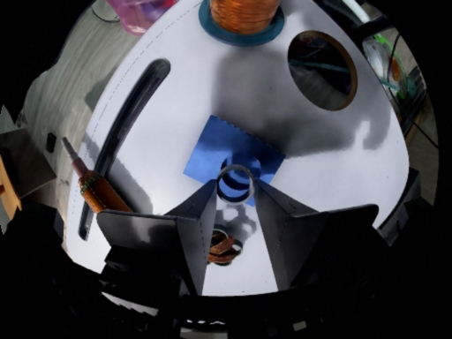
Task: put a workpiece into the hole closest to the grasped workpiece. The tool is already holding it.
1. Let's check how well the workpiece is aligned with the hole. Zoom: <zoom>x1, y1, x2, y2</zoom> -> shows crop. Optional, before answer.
<zoom>190, 100, 290, 200</zoom>
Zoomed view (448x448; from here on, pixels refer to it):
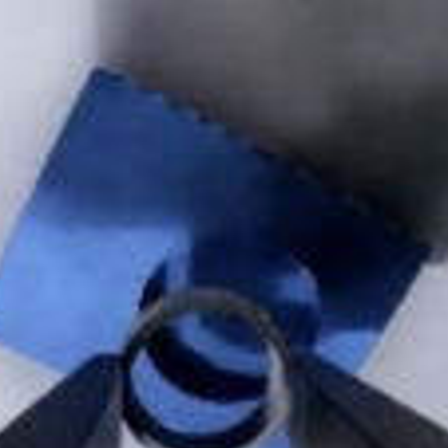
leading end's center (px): (201, 368)
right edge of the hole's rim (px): (319, 304)
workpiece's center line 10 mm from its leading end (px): (206, 386)
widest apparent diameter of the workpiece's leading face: 167 px
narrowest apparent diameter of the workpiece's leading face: 158 px
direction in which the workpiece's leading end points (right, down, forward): [-0.02, -0.20, 0.98]
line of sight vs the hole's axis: 19°
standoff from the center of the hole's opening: 8 mm
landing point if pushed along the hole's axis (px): (199, 351)

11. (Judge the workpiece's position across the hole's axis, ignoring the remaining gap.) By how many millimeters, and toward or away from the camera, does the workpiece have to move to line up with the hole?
4 mm toward the camera.

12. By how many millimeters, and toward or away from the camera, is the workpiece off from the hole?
4 mm away from the camera.

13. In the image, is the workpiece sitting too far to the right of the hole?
No

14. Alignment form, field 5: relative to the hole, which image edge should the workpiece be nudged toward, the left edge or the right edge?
Right edge
